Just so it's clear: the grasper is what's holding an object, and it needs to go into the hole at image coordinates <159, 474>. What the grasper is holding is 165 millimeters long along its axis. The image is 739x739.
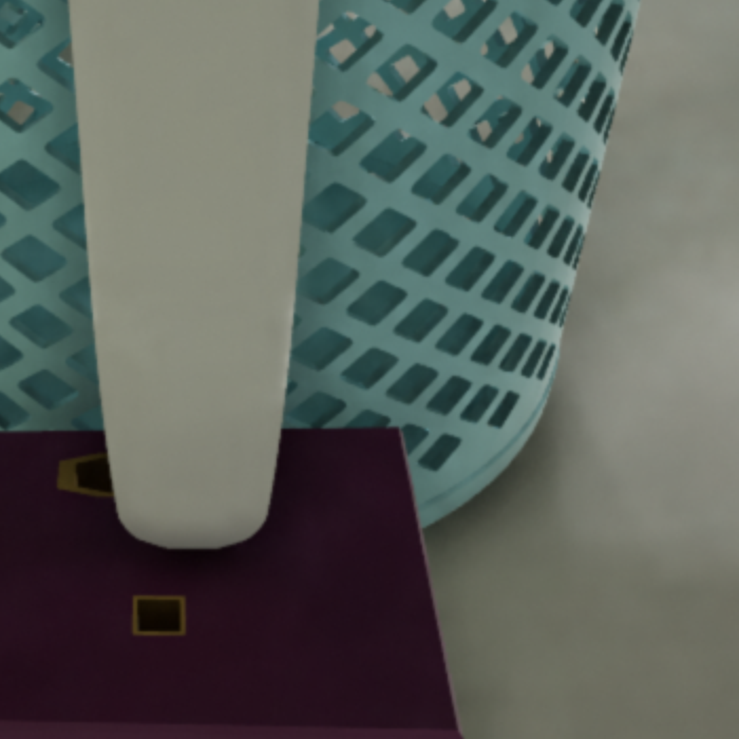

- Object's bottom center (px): (192, 539)
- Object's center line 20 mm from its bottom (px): (188, 276)
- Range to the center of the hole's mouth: 9.8 cm
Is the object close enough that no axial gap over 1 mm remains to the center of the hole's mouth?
Yes
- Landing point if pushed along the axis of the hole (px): (192, 545)
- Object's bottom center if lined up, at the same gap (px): (159, 467)
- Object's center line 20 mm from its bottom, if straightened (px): (189, 279)
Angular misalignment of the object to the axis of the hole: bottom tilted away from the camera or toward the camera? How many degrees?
Toward, 1°
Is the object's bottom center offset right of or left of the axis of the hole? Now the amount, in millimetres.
Right, 2.0 mm
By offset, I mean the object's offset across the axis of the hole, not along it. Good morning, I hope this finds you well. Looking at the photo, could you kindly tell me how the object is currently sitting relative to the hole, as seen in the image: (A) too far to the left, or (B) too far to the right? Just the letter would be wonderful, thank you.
B
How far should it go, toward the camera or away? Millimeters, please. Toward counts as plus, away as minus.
-7.0 mm
